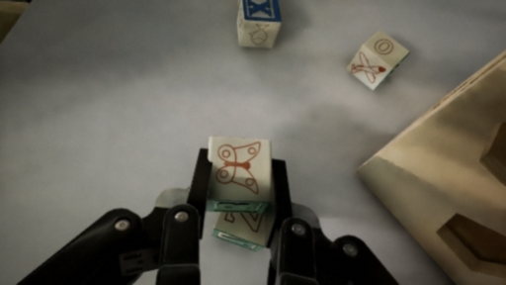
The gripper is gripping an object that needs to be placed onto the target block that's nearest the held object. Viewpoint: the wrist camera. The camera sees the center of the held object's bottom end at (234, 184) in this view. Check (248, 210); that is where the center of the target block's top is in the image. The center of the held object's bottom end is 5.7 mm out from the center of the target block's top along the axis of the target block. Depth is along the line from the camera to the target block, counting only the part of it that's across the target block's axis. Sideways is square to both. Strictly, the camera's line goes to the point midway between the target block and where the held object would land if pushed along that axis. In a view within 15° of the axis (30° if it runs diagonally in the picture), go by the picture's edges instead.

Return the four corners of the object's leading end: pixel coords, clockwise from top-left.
(209, 157), (261, 159), (261, 213), (205, 212)
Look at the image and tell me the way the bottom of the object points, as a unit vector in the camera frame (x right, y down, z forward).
[-0.15, 0.39, 0.91]
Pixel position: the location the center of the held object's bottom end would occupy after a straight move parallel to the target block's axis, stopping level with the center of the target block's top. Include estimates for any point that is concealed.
(233, 187)
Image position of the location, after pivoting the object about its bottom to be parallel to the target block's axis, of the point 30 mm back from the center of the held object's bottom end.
(241, 165)
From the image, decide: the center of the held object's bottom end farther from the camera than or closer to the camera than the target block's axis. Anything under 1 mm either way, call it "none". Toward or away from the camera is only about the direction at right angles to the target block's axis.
farther
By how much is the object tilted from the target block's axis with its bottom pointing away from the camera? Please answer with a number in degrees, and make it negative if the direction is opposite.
2
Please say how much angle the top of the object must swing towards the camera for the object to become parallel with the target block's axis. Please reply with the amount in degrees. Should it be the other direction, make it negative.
-2
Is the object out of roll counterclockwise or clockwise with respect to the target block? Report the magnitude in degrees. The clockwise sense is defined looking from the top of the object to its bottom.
counterclockwise, 18 degrees
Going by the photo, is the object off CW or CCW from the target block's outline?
It's off 18° CCW.
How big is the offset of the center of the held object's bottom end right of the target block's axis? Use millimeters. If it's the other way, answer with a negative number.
-12
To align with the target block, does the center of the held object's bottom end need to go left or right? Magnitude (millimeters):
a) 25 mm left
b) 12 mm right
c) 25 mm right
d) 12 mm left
b
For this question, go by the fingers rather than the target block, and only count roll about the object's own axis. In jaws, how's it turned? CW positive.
-5°
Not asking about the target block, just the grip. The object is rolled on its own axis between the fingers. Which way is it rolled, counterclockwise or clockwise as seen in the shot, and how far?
Counterclockwise, 5°
